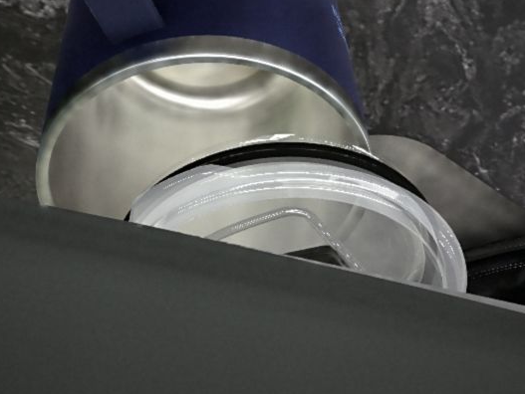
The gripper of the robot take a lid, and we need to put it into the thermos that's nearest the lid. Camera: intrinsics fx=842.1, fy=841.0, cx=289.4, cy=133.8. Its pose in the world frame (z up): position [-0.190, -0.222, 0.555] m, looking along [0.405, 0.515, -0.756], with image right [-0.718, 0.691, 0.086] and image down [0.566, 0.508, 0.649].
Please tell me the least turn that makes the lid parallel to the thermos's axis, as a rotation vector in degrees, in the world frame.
[0, 0, 0]

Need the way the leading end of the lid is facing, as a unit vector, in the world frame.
[0.00, 0.01, -1.00]

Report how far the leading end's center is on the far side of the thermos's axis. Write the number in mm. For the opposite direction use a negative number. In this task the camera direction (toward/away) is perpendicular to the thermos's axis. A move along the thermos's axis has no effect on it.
6.6

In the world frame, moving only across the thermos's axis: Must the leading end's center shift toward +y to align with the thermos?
No

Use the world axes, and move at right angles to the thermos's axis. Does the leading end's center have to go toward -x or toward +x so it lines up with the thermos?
+x

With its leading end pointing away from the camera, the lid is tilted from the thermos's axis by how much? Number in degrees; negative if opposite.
0

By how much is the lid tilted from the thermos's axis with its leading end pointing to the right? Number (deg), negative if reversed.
0
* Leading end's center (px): [276, 245]
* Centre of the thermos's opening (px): [208, 191]
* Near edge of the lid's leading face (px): [274, 129]
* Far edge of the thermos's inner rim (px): [218, 292]
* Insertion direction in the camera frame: [-0.09, -0.65, 0.76]
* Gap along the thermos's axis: 15.0 mm
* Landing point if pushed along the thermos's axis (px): [272, 204]
